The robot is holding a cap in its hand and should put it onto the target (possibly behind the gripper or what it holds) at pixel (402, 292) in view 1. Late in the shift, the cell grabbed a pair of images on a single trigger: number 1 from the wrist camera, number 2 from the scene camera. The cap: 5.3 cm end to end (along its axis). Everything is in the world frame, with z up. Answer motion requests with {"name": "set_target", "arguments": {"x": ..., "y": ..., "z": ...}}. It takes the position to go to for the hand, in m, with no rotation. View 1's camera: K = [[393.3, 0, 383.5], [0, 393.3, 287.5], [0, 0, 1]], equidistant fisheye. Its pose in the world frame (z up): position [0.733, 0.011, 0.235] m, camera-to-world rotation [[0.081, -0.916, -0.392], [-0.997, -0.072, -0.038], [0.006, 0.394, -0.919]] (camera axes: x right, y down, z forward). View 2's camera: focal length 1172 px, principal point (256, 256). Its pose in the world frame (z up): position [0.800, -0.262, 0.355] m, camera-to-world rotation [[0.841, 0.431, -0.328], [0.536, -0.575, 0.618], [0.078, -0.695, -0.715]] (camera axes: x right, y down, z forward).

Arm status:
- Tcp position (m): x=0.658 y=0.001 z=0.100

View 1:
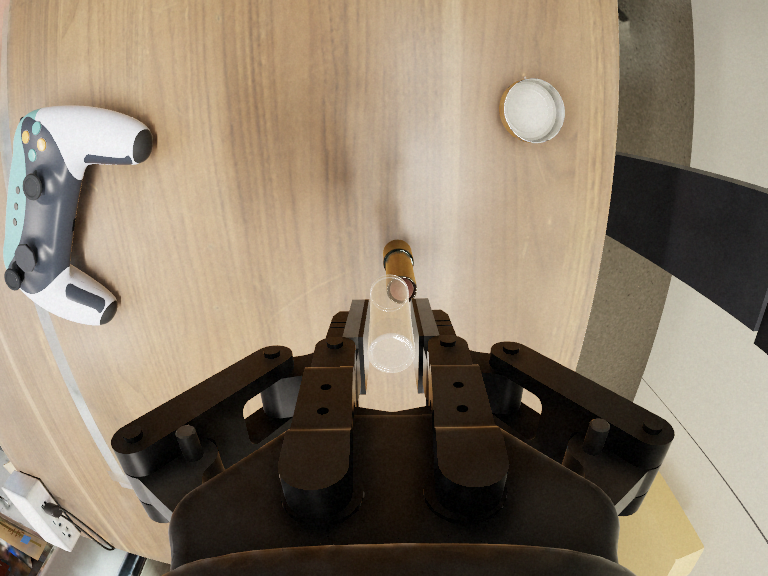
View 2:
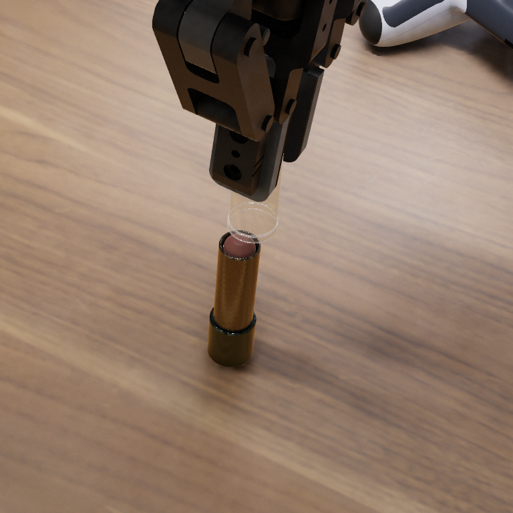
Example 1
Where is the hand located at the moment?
x=0.658 y=0.001 z=0.100
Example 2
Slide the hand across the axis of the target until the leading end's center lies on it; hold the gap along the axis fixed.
{"name": "set_target", "arguments": {"x": 0.657, "y": -0.005, "z": 0.100}}
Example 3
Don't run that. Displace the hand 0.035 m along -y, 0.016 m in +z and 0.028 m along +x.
{"name": "set_target", "arguments": {"x": 0.686, "y": -0.034, "z": 0.116}}
